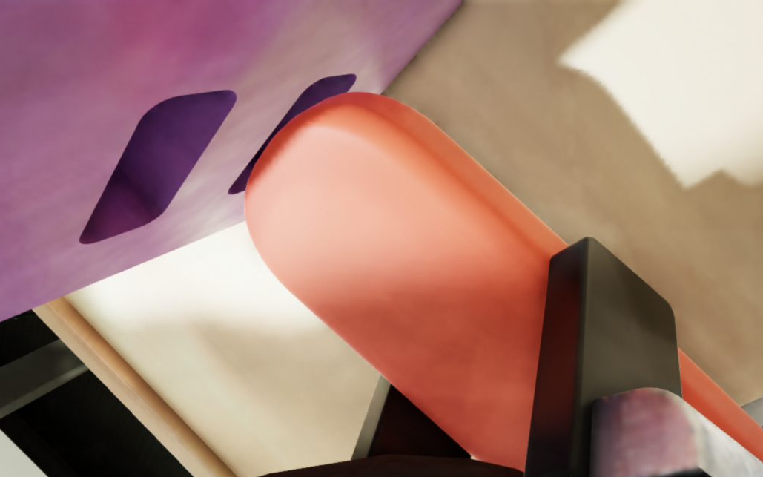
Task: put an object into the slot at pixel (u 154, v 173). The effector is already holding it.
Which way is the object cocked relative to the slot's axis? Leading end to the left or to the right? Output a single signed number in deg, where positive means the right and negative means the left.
-11
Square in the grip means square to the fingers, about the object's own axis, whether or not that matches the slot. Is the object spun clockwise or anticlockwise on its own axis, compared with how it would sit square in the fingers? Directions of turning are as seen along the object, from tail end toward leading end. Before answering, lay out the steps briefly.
Across its leading end, its midline runs from (251, 180) to (308, 96)
Square in the fingers, that would run from (257, 176) to (302, 99)
So it's rolled about 11° clockwise
Answer: clockwise
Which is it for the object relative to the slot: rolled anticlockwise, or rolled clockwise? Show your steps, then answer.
Across its leading end, its midline runs from (251, 180) to (308, 96)
Matched to the slot, that would run from (254, 179) to (306, 97)
So it's rolled about 5° clockwise
Answer: clockwise
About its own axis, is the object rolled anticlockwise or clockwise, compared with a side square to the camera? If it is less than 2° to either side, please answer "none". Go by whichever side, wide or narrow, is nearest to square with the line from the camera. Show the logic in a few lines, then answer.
Across its leading end, its midline runs from (251, 180) to (308, 96)
Square to the camera, that would run from (238, 185) to (318, 96)
So it's rolled about 33° anticlockwise
Answer: anticlockwise
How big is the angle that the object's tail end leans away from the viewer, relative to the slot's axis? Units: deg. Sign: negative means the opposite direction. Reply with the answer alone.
5
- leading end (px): (278, 141)
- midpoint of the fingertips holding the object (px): (511, 329)
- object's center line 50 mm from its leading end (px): (496, 338)
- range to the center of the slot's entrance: 9.7 cm
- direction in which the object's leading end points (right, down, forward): [-0.73, -0.65, -0.22]
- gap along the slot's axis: 7.8 mm
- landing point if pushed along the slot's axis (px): (247, 100)
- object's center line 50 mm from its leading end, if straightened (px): (464, 381)
